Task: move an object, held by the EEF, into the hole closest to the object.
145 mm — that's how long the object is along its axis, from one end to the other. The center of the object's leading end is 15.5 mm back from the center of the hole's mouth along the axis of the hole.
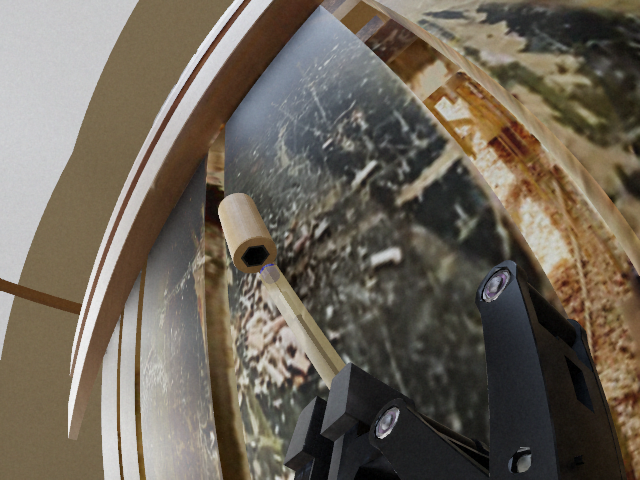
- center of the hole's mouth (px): x=255, y=256
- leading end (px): x=267, y=269
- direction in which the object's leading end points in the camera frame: [-0.50, -0.57, 0.66]
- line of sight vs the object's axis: 48 degrees
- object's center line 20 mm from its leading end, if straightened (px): x=287, y=314
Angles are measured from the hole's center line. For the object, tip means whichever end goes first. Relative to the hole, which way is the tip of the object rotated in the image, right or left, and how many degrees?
Left, 6 degrees
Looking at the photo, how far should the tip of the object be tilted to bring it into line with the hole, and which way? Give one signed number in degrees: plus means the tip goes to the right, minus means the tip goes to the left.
6°
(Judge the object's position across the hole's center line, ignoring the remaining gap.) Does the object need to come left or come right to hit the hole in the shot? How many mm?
Left, 2 mm
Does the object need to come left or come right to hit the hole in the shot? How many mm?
Left, 2 mm
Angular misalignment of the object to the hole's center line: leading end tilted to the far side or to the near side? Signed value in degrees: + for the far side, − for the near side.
-3
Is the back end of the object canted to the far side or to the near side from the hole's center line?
far side
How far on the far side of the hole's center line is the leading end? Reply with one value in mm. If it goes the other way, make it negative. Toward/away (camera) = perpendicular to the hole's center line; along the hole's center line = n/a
-6
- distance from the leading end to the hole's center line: 6 mm
